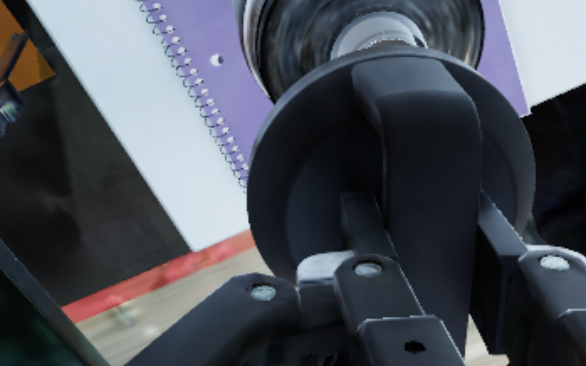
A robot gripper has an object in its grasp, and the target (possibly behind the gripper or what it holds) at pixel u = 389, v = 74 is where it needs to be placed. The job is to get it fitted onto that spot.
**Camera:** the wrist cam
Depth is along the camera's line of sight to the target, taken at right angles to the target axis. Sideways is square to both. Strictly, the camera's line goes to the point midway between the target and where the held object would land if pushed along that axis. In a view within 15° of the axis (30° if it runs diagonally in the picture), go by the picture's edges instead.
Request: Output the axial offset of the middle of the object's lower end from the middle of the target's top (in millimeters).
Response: 32.8

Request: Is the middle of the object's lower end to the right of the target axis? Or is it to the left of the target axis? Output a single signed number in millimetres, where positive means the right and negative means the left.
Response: -15.4

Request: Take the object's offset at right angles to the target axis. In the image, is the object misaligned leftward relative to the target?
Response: Yes

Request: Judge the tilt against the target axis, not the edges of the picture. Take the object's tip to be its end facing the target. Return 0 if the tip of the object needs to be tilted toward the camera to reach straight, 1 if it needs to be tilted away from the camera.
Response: 0

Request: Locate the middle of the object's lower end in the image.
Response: (383, 180)

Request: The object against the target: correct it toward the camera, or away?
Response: toward the camera

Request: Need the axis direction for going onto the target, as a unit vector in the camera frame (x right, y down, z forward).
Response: [-0.12, -0.52, 0.85]

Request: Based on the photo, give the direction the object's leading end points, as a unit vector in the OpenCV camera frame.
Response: [-0.05, -0.36, 0.93]

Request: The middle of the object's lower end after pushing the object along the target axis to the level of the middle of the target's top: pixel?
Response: (359, 125)
